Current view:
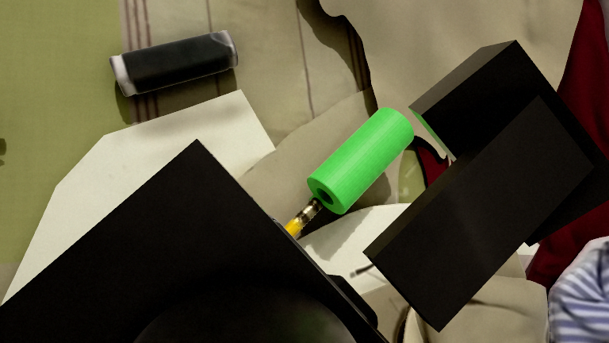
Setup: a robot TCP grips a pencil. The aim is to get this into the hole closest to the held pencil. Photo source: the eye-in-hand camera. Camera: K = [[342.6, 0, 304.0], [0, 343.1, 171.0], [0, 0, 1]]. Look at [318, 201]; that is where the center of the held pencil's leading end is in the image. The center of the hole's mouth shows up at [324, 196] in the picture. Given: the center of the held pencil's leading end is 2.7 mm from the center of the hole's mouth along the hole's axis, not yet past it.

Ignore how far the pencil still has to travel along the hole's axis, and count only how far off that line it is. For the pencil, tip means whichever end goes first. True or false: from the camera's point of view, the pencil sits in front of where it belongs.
False
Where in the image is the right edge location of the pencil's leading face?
[323, 206]
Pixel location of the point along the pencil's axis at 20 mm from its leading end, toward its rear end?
[294, 226]
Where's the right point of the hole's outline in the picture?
[333, 204]
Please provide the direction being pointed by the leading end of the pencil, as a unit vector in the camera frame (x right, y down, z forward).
[0.67, -0.65, 0.35]
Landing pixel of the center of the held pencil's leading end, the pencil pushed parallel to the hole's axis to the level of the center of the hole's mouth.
[321, 198]
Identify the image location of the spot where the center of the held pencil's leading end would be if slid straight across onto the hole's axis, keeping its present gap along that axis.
[321, 199]
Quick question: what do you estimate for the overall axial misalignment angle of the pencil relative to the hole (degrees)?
2°
